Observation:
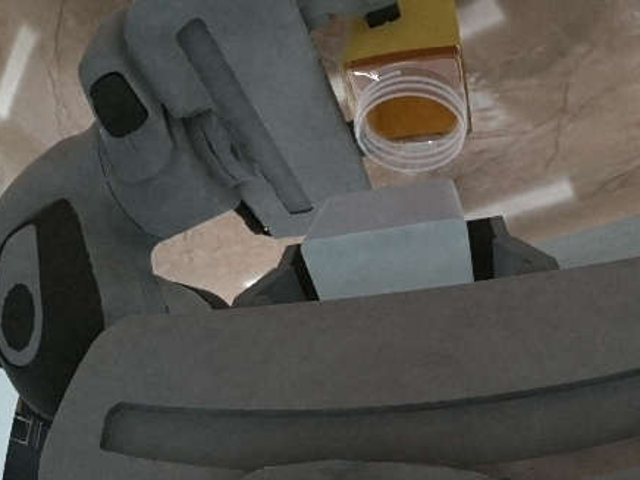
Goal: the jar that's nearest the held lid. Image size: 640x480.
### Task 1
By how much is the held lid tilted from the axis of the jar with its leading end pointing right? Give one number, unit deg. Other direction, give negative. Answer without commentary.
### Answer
1
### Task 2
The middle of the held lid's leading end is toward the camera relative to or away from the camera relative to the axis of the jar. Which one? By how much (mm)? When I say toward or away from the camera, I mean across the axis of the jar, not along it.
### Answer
Away, 19.1 mm
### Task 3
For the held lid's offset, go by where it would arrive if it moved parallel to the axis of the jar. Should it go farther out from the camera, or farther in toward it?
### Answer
Farther in toward the camera, 19.1 mm.
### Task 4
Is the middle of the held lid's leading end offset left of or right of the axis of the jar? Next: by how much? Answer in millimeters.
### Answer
Left, 3.1 mm
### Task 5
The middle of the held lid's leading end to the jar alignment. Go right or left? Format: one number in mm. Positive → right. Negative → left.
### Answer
3.1
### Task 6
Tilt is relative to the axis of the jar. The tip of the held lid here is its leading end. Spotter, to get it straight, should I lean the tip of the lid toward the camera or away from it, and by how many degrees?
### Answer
Toward the camera, 25°
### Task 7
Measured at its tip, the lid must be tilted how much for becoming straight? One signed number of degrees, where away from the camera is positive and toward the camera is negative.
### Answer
-25°
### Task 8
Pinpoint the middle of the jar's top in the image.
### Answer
(410,136)
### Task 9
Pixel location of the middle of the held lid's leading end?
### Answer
(399,242)
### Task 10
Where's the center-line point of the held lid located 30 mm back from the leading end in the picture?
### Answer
(396,288)
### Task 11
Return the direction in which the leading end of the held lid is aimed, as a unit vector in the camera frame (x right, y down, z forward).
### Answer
[0.08, -0.53, 0.84]
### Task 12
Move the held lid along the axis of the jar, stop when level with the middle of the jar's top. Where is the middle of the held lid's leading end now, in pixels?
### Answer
(403,165)
